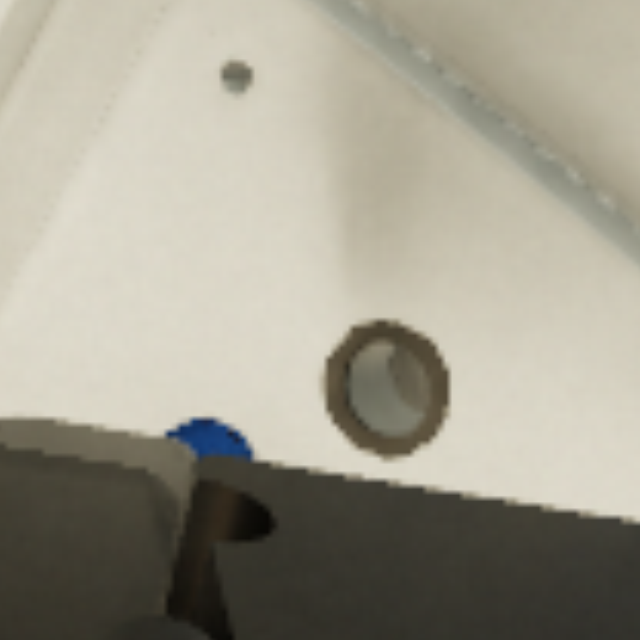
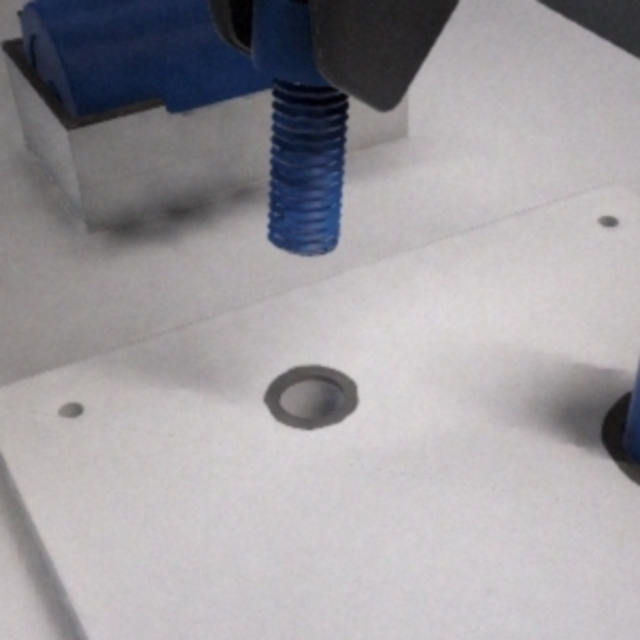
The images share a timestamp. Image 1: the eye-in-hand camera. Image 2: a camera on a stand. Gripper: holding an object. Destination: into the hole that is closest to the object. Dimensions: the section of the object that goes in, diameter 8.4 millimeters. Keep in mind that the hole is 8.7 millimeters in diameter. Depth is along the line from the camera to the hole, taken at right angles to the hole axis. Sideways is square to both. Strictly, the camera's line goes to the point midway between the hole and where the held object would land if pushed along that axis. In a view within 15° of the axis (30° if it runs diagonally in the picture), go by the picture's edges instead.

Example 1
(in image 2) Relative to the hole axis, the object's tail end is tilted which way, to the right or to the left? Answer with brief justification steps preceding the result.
Leading end at x=303, y=241
20 mm back along its center line: x=314, y=68
If it were straight, that would be at x=293, y=77
The difference has a component of 22.3 px to the right
At about 9.61 px/mm, that's 22.3 / 9.61 = 2.3 mm
Its tail end leans asin(2.3 / 20) = 7° that way, so its leading end points to the left
Answer: Right
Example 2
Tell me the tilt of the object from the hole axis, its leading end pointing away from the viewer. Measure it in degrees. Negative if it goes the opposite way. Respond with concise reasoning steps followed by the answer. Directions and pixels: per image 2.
If it were straight, the object would be seen about 57° from end-on
It's seen about 64° from end-on
Its tail end leans 64 - 57 = 7° away from the viewer, so its leading end points toward the viewer
Answer: -7
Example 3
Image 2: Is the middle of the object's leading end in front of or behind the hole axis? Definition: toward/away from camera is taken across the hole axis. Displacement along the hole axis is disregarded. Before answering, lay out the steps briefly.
Image 2: leading end at x=303, y=241, hole at x=311, y=396
Image 1: leading end at x=209, y=467, hole at x=385, y=389
Let g be the gap along the axis, d the offset away from image 2's camera, and s the offset to the right in image 2
s ≈ 0.1 mm
In image 2 it looks 17.9 mm out along the axis: 0.75 g + 0.66 d = 17.9
In image 1 it looks 15.1 mm out along the axis: 0.47 g - 0.88 d - 0.05 s = 15.1
Solving: g = 26.5 mm, d = -3.0 mm
Answer: In front
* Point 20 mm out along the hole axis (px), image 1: x=277, y=435
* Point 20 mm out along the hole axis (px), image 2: x=304, y=272
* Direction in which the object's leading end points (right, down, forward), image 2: [-0.09, 0.81, 0.57]
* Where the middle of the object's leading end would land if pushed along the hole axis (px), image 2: x=313, y=410
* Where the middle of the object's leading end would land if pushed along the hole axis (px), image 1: x=360, y=403
